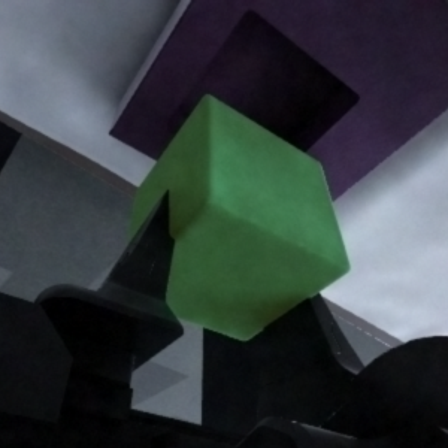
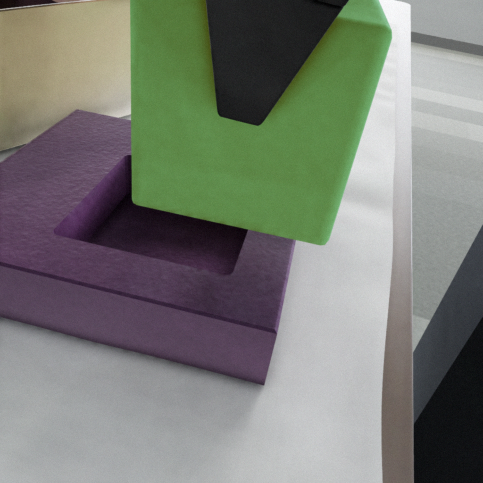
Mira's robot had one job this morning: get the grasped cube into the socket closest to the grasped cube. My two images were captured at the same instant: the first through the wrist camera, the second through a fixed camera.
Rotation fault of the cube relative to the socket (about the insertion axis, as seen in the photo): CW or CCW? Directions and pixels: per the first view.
CCW

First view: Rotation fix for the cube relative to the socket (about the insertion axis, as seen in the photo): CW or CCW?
CW

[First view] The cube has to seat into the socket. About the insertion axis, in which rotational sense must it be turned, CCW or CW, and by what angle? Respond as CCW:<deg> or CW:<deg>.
CW:2

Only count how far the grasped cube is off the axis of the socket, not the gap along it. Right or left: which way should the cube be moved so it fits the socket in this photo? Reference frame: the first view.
right

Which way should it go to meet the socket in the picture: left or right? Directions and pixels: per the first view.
Right

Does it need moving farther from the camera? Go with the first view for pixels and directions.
No.

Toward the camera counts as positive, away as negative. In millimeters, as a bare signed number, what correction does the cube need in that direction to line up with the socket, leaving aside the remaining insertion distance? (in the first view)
19.7
